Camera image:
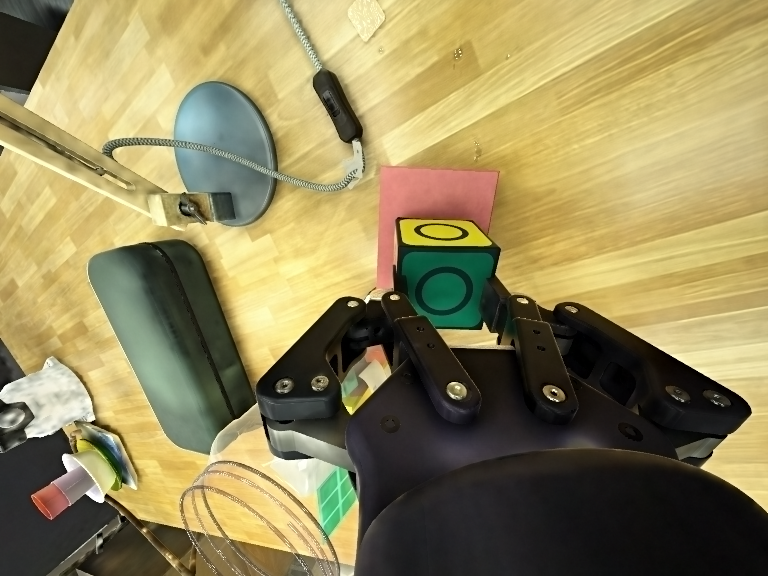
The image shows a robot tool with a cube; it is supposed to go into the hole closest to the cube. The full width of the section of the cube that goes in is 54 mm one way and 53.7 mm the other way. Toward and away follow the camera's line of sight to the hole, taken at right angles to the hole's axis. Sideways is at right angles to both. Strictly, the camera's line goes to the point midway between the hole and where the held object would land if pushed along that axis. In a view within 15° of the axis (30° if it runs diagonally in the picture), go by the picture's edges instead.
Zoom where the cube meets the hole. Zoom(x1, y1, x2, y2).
zoom(370, 170, 520, 320)
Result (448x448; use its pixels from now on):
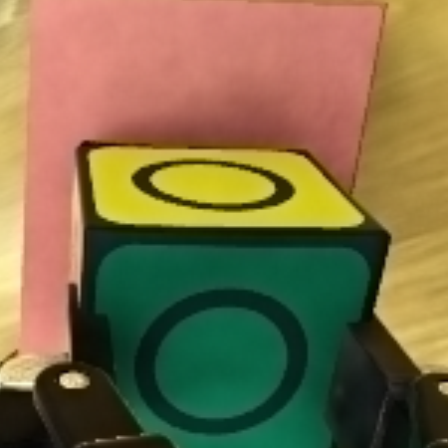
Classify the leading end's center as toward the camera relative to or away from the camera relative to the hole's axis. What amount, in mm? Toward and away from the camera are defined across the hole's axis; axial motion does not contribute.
Toward, 2.5 mm
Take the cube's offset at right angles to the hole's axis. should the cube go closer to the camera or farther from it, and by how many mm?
farther from the camera, 2.5 mm
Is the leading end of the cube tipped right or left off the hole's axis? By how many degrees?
Left, 0.5 degrees
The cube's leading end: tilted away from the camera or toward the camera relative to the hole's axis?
Toward
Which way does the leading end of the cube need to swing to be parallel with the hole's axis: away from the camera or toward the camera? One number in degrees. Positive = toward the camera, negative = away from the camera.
-8.0
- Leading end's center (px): [180, 254]
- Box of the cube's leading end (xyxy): [66, 143, 309, 352]
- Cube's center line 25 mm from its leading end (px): [196, 297]
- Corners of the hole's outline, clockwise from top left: [78, 140], [309, 153], [275, 365], [66, 351]
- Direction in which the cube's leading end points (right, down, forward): [0.01, -0.48, 0.88]
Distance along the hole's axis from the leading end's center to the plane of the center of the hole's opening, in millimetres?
Hard to tell from this far: roughly 0 to 23 mm. A closer look would settle it.
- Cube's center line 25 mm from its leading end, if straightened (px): [190, 283]
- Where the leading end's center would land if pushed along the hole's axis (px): [178, 248]
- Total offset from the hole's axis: 2.5 mm
